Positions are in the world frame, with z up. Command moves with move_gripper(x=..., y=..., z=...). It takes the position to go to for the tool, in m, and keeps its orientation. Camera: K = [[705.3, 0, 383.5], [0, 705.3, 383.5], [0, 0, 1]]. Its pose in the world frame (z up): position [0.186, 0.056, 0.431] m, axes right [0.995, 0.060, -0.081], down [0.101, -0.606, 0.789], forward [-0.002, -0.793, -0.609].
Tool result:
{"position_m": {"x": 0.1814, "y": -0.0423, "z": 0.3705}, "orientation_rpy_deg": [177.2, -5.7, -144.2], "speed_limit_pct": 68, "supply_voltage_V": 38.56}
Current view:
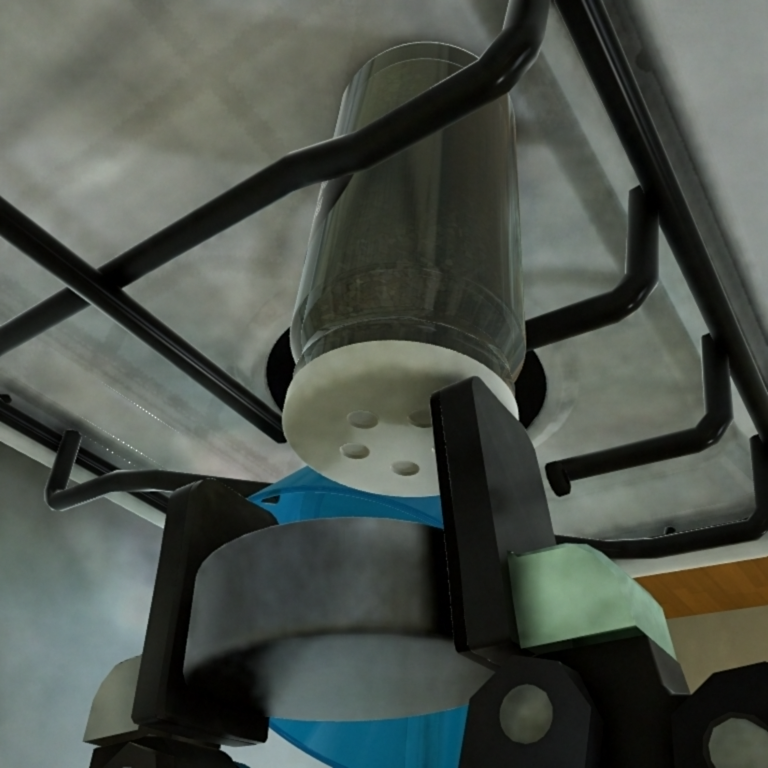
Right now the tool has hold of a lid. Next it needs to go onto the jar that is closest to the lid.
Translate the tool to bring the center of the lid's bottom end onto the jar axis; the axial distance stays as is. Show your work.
Now at {"x": 0.1814, "y": -0.0423, "z": 0.3705}
Move by {"x": 0.0053, "y": 0.0004, "z": 0.0000}
x: 0.1814 + 0.0053 = 0.1867
y: -0.0423 + 0.0004 = -0.0419
z: 0.3705 + 0.0000 = 0.3705
Answer: move_gripper(x=0.1867, y=-0.0419, z=0.3705)
